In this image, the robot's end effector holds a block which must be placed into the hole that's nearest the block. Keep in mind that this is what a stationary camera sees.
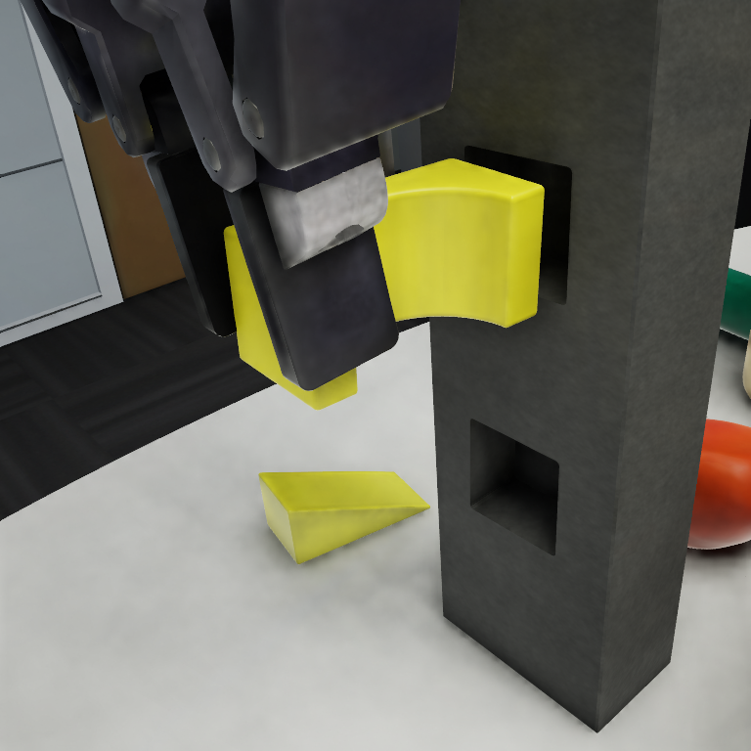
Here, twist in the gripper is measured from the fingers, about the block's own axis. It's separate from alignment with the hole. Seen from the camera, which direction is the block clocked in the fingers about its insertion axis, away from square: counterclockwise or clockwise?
clockwise
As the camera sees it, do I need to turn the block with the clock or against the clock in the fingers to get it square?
against
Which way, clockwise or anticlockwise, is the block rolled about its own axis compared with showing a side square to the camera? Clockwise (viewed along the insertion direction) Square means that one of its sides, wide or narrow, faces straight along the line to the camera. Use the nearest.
Clockwise
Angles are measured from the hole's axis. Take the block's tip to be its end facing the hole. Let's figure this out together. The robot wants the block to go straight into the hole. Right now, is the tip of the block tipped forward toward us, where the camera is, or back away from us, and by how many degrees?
Forward toward us, 2 degrees.
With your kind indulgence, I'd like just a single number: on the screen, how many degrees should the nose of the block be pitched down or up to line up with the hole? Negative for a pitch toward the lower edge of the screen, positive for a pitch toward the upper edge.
+3°
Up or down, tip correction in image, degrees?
Up 3°
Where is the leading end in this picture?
[494, 235]
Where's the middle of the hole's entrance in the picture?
[513, 225]
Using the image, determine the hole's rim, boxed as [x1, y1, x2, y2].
[462, 141, 572, 310]
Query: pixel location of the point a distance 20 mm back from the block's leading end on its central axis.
[427, 260]
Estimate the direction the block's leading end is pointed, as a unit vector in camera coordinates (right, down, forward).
[0.79, -0.35, 0.51]
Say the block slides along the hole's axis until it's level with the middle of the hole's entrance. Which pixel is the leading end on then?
[514, 227]
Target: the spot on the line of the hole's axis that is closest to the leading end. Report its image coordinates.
[494, 234]
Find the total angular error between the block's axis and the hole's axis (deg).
3
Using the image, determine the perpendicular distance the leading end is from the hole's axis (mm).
0
